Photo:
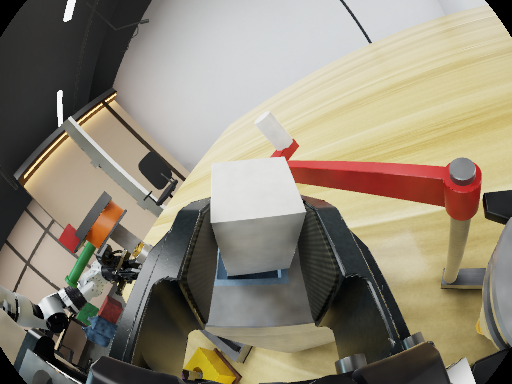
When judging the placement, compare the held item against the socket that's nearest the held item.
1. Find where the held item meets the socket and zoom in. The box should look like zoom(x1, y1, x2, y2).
zoom(150, 130, 330, 310)
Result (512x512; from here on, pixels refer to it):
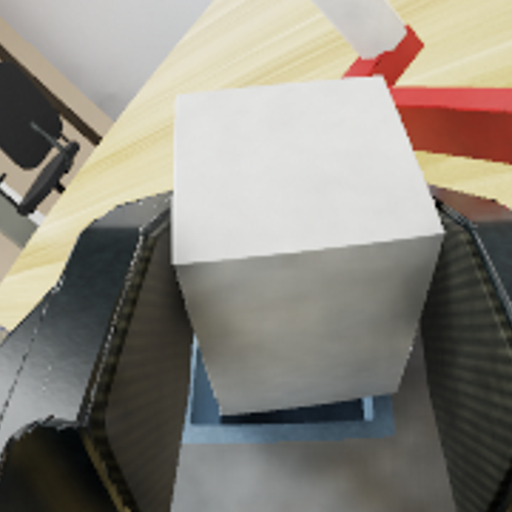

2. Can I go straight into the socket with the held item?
No. Tilt the held item's tail end 3° to the left and 2° away from the viewer, pivoting on its leading end. Turn it 7° clockwise, as seen from its tail end. Shift the held item 3.7 mm to the left and 1.3 mm toward the viewer. Then push it straight in.

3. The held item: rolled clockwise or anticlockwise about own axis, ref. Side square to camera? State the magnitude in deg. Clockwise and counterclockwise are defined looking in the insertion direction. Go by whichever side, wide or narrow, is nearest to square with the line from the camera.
anticlockwise, 7°

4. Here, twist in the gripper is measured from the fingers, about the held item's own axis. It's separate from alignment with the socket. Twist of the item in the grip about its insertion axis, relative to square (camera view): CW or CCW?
CCW

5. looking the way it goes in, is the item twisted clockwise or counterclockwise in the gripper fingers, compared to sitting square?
counterclockwise

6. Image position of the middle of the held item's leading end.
[298, 330]

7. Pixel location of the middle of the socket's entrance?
[280, 345]

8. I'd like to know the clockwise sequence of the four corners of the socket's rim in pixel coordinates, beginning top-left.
[203, 281], [359, 273], [373, 419], [189, 425]

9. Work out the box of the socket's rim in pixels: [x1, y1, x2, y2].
[189, 273, 373, 425]

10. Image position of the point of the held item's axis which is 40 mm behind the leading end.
[294, 181]

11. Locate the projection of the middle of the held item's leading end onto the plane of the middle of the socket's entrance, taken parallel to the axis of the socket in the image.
[299, 337]
